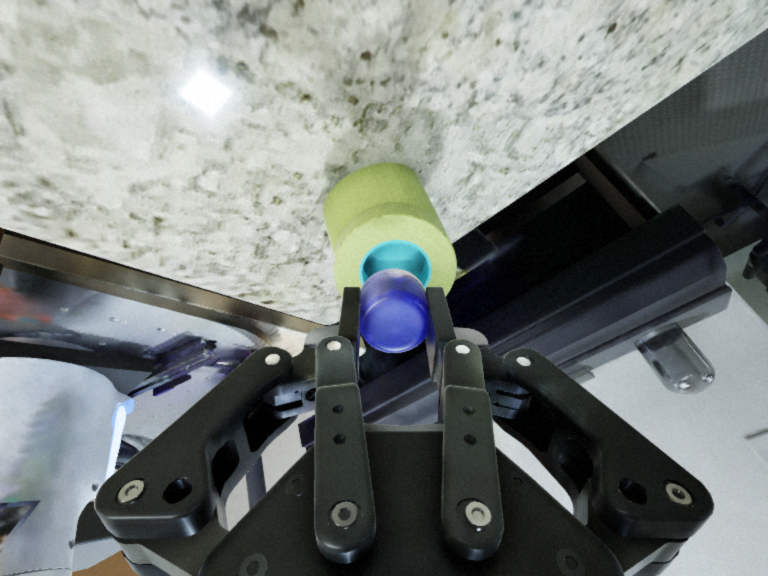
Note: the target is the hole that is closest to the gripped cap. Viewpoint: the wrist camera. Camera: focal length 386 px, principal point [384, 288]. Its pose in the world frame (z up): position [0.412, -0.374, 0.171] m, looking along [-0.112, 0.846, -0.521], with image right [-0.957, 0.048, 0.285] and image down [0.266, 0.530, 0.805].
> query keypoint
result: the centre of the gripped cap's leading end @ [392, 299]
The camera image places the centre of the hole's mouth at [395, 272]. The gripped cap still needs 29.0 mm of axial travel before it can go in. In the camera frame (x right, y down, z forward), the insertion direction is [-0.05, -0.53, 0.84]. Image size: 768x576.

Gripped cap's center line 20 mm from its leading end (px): [394, 321]
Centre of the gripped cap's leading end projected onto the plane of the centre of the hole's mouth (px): [388, 268]
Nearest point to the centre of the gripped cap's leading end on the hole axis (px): [399, 304]
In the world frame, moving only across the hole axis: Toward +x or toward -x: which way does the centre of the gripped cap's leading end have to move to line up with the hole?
-x
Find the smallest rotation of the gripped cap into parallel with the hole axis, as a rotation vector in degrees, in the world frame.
[-6, 0, 1]
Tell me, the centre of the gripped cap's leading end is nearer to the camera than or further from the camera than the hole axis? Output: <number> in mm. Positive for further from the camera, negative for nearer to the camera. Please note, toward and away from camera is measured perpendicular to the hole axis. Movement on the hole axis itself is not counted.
-3.4
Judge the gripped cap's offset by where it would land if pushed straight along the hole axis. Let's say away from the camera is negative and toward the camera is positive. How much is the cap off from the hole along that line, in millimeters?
+3.4 mm
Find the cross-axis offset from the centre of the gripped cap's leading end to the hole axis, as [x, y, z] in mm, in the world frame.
[-2.9, 3.0, 2.1]
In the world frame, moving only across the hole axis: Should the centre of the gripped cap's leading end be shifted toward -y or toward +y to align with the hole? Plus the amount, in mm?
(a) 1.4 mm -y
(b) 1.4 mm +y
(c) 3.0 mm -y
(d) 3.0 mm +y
d
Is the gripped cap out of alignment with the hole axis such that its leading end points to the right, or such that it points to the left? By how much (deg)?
0°
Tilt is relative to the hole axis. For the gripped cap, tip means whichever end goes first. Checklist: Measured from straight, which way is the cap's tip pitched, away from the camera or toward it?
The tip is pitched 6° away from the camera.
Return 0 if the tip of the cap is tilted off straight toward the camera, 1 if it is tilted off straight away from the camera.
1
